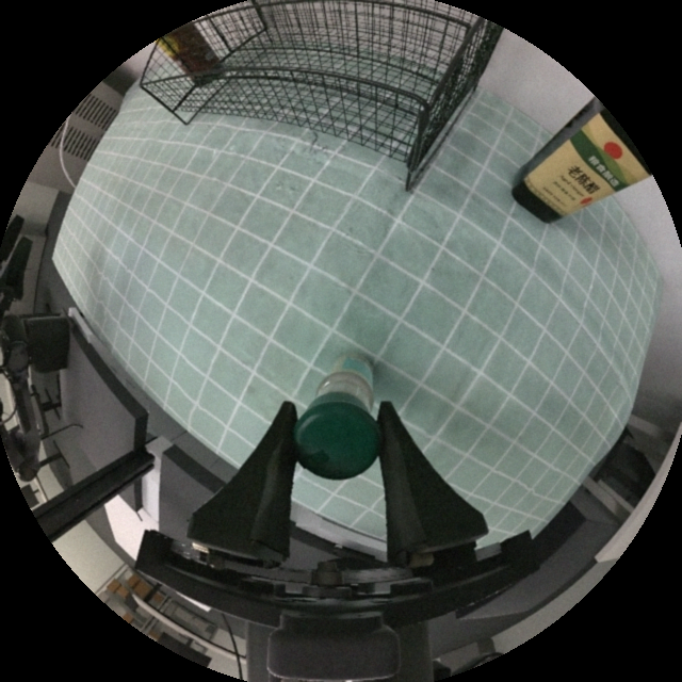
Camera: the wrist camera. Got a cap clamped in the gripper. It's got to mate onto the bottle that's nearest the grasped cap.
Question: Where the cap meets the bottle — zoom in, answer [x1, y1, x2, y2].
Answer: [270, 350, 390, 470]
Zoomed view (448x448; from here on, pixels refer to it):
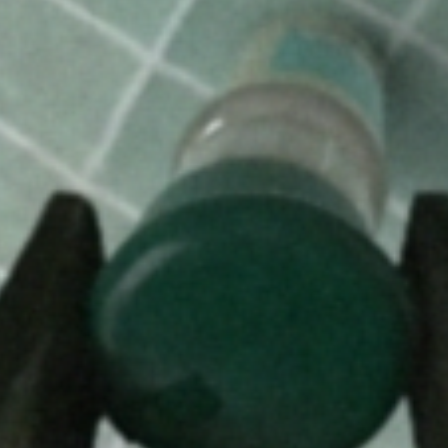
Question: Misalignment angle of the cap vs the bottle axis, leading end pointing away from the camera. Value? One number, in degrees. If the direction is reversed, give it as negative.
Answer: 2
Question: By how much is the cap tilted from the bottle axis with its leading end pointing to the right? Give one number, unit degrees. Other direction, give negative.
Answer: -5
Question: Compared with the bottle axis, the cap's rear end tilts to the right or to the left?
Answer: Right
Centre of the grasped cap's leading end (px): (252, 276)
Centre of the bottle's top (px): (260, 249)
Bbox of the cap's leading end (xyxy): [126, 157, 378, 382]
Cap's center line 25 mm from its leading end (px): (243, 373)
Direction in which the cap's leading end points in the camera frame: [0.02, -0.09, 1.00]
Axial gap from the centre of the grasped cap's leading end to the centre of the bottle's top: 8.9 mm
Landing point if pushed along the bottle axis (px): (260, 249)
